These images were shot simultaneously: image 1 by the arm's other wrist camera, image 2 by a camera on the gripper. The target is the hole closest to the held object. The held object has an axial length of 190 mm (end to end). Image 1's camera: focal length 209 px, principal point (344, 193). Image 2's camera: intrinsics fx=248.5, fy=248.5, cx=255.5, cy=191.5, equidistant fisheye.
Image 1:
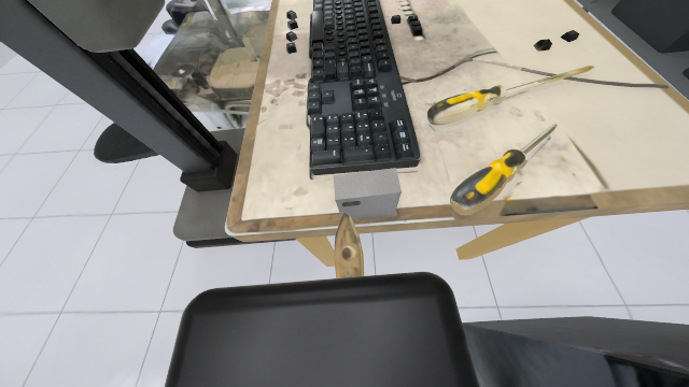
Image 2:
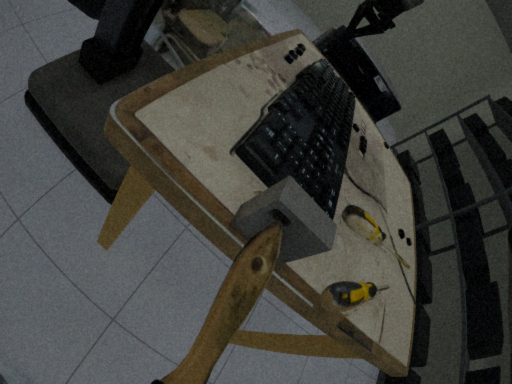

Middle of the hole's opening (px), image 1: (351, 203)
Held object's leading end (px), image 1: (345, 213)
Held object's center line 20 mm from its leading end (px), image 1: (347, 236)
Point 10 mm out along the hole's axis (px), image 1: (352, 214)
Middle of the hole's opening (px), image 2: (280, 217)
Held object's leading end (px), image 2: (278, 221)
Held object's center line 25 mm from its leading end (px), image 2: (261, 254)
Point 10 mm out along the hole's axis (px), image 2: (275, 228)
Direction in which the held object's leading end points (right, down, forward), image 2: [0.42, -0.66, 0.62]
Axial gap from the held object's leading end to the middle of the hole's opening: 11.7 mm
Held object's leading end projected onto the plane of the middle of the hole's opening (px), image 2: (283, 208)
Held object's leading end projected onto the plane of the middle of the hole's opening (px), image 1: (344, 200)

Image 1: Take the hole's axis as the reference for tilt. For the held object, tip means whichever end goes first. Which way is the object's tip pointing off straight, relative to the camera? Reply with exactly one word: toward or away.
toward

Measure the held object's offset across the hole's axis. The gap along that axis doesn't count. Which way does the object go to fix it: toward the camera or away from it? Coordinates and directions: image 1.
Away from the camera, 8.6 mm.

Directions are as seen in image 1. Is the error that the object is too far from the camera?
No
